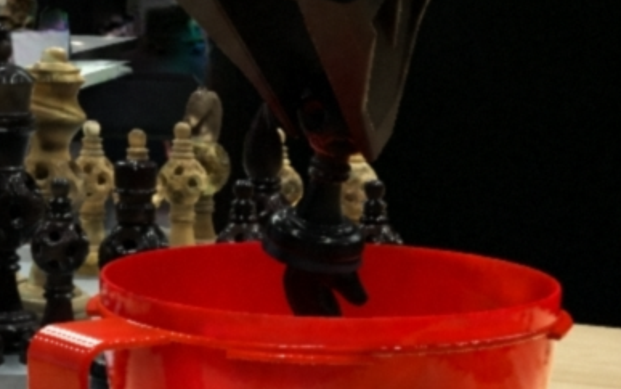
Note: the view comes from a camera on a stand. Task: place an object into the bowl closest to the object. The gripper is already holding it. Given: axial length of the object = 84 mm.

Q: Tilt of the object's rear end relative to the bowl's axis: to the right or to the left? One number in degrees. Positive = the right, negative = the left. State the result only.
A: 9

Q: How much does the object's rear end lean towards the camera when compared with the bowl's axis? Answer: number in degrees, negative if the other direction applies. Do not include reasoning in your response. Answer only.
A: 11

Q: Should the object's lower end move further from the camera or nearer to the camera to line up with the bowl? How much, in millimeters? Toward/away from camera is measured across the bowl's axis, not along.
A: Can't tell exactly from this view: probably between 10 mm nearer and 3 mm further. A closer look or another angle would help.
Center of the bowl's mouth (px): (331, 277)
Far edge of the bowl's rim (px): (331, 242)
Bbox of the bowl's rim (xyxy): [105, 242, 556, 319]
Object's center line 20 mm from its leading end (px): (324, 192)
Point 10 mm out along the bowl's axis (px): (332, 244)
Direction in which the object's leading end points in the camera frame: [-0.20, 0.92, 0.33]
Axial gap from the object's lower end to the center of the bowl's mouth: 6 mm
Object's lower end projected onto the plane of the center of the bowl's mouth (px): (311, 275)
